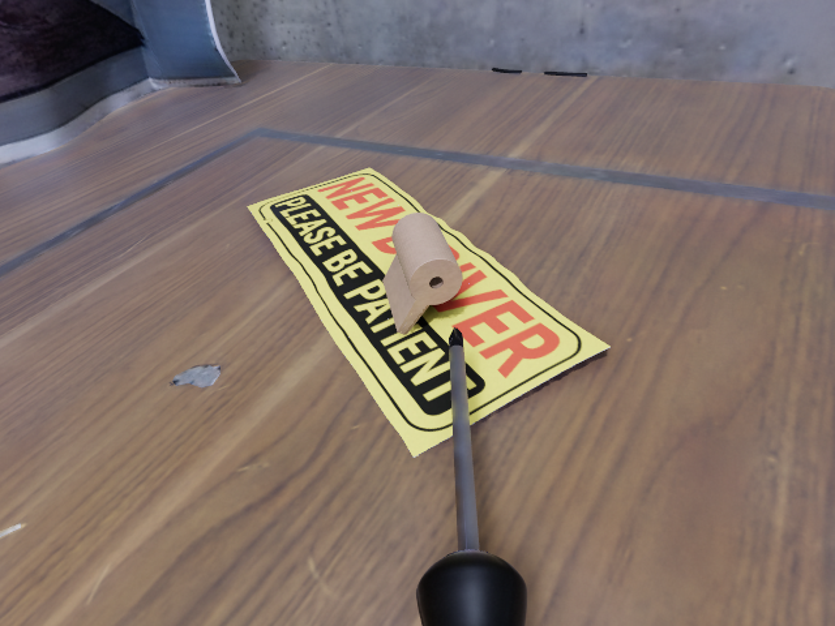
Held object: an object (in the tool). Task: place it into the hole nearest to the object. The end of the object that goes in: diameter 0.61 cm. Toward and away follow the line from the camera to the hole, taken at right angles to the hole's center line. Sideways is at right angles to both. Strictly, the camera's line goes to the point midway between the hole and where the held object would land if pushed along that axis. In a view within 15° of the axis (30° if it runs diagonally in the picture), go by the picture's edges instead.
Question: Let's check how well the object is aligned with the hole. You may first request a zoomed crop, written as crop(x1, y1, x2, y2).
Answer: crop(380, 270, 520, 410)
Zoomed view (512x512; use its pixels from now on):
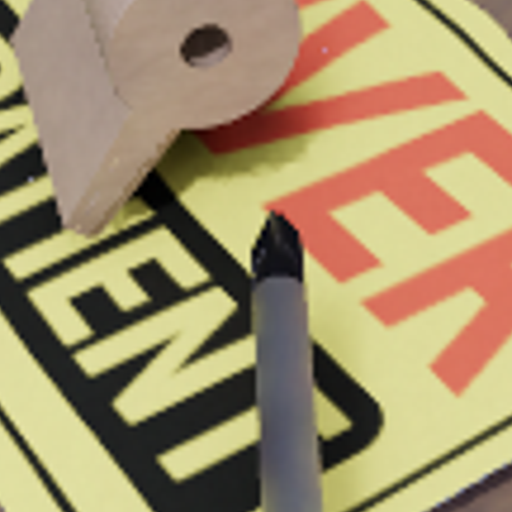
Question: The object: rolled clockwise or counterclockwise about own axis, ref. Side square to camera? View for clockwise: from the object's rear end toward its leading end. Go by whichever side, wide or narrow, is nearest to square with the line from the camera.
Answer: Clockwise
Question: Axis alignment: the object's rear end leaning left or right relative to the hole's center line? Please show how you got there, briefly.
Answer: Leading end at (274, 214)
30 mm back along its center line: (285, 400)
If it were straight, that would be at (351, 395)
The difference has a component of 62.7 px left
At about 9.72 px/mm, that's 62.7 / 9.72 = 6.5 mm
Its rear end leans asin(6.5 / 30) = 13° that way, so its leading end points right
Answer: Left
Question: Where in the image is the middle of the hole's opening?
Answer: (205, 47)
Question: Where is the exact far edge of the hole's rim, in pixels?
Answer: (214, 66)
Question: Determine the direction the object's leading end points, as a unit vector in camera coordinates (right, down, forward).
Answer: [0.02, -0.61, 0.79]
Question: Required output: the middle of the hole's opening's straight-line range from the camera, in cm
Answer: 25.5 cm
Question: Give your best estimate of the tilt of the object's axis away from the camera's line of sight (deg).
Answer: 39 degrees
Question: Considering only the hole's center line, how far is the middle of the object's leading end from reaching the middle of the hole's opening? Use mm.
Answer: 34.7 mm
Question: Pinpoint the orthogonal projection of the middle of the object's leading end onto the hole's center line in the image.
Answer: (277, 215)
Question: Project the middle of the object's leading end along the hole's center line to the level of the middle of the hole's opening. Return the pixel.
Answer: (203, 46)
